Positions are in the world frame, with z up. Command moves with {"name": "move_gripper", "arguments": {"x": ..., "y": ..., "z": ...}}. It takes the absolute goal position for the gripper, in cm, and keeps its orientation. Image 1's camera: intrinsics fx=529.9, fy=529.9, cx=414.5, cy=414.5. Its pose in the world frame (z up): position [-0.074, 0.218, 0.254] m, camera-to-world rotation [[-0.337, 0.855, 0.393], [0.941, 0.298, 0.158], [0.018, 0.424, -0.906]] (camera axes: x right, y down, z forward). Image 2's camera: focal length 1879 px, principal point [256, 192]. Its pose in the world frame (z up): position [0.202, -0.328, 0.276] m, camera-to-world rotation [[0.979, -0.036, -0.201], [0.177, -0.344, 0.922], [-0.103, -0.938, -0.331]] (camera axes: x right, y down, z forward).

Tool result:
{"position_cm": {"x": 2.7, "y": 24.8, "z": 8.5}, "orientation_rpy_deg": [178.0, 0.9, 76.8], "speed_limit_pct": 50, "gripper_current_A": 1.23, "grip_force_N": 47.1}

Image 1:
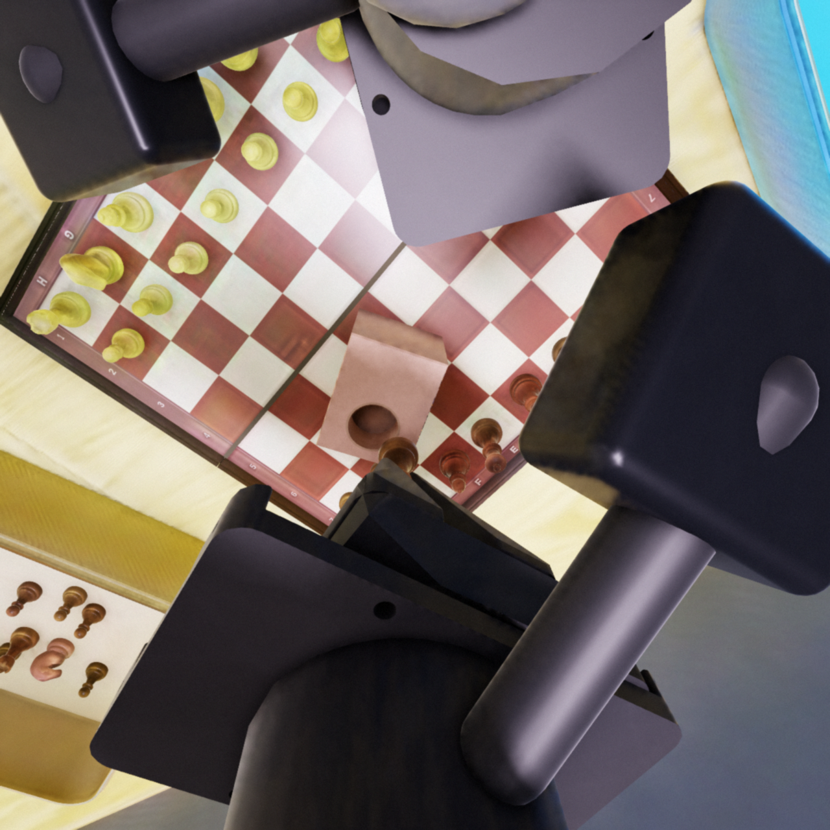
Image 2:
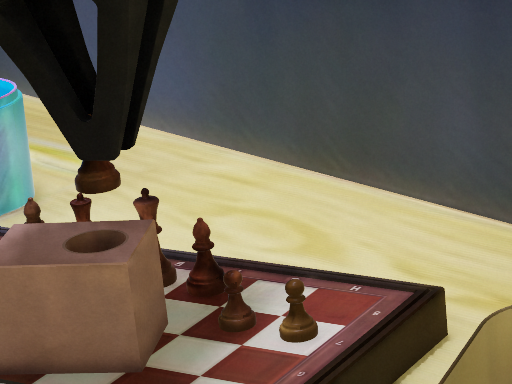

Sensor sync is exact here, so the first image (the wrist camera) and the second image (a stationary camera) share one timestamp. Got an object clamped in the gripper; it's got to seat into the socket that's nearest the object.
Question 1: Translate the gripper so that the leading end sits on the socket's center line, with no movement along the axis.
{"name": "move_gripper", "arguments": {"x": 2.7, "y": 23.7, "z": 8.5}}

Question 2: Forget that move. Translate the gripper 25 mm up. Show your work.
Now at {"x": 2.7, "y": 24.8, "z": 8.5}
Move by {"x": 0.0, "y": 0.0, "z": 2.5}
x: 2.7 + 0.0 = 2.7
y: 24.8 + 0.0 = 24.8
z: 8.5 + 2.5 = 11.0
Final answer: {"name": "move_gripper", "arguments": {"x": 2.7, "y": 24.8, "z": 11.0}}
